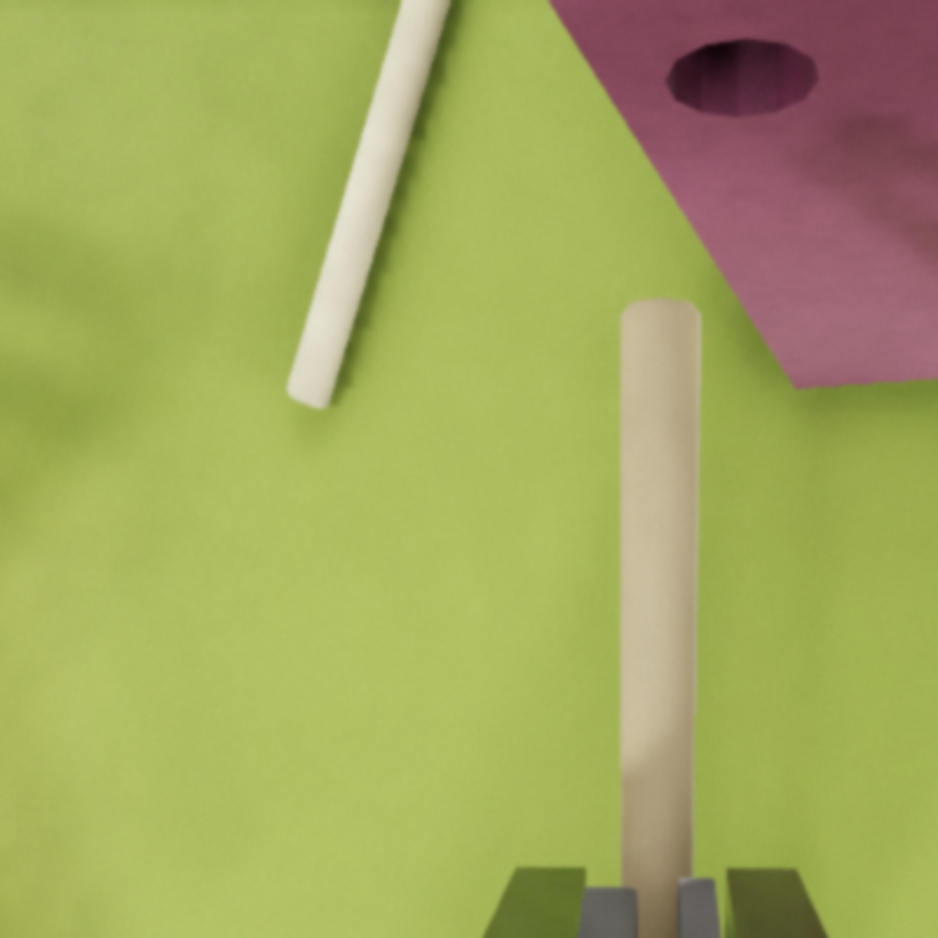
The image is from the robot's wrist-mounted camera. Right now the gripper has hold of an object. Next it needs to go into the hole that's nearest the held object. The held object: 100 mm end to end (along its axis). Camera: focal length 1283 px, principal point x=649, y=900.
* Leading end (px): x=660, y=304
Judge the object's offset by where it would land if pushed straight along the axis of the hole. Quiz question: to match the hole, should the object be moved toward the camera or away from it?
Away from it
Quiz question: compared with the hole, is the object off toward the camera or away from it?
Toward it
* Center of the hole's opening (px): x=742, y=80
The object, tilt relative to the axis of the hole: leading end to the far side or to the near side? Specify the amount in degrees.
Near side, 7°
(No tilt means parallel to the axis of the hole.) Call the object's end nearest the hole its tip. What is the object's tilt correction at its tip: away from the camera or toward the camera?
The tip needs 7° away from the camera.
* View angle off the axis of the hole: 65°
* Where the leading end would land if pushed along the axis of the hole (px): x=660, y=60
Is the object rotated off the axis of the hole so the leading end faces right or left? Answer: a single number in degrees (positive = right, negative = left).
1
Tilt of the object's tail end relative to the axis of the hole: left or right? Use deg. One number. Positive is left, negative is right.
1
